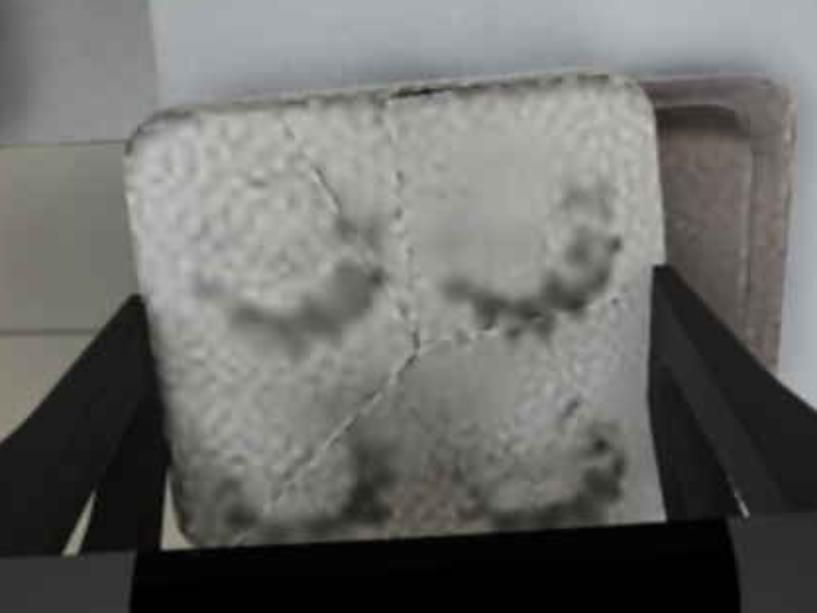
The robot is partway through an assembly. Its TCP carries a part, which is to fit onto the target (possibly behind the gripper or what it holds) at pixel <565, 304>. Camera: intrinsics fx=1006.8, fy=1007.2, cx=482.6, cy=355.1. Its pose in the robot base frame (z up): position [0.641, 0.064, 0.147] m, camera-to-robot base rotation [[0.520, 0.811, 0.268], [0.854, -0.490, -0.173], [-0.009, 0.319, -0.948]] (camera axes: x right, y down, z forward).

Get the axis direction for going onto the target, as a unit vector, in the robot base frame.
[0.00, 0.00, -1.00]
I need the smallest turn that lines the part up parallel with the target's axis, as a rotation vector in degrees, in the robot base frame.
[4, -2, 0]
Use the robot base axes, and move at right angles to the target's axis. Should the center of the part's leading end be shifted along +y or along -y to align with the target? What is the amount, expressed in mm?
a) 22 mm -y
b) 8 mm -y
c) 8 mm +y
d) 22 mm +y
d
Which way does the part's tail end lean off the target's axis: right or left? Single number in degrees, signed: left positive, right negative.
-5
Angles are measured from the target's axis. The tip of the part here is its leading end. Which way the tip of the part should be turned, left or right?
It should be turned to the right.
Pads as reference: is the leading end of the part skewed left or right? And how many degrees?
0°
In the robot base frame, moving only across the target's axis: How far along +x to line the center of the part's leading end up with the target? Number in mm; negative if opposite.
14
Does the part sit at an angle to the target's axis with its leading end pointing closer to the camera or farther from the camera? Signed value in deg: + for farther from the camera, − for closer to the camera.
0
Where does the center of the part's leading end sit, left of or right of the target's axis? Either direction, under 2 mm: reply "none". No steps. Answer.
Left
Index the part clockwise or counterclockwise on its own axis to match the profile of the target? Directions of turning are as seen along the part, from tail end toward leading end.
Clockwise
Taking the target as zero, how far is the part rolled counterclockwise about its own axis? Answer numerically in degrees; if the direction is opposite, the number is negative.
4
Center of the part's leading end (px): (410, 332)
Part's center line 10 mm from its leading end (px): (410, 351)
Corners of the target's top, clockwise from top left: (373, 113), (762, 108), (736, 474), (391, 478)
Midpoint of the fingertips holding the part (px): (403, 306)
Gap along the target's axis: 18 mm
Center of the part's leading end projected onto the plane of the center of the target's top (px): (418, 301)
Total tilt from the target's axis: 5°
